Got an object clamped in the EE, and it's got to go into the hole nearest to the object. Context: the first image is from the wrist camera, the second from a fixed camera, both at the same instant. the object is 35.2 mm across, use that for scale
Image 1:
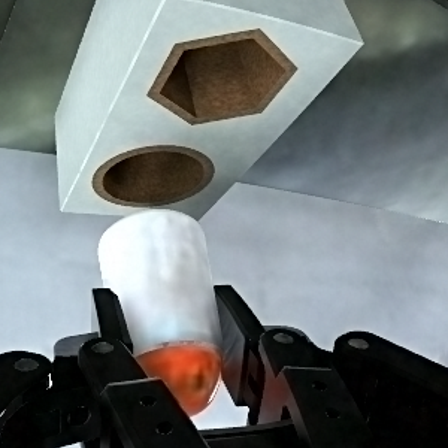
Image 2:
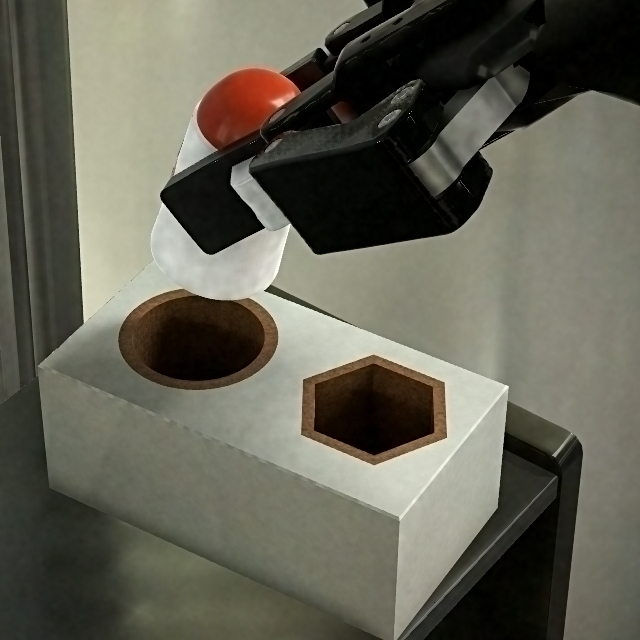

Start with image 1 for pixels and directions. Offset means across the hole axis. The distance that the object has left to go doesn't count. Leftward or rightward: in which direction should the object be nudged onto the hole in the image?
Rightward
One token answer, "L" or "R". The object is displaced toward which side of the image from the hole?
L
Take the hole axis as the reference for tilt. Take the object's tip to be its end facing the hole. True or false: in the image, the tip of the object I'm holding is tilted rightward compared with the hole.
False
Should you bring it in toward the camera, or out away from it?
Out away from it
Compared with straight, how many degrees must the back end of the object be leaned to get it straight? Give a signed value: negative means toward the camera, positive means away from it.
+15°
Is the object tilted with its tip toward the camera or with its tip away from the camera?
It's tilted 15° with its tip away from the camera.
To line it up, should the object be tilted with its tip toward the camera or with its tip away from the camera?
Tilt it 15° with its tip toward the camera.
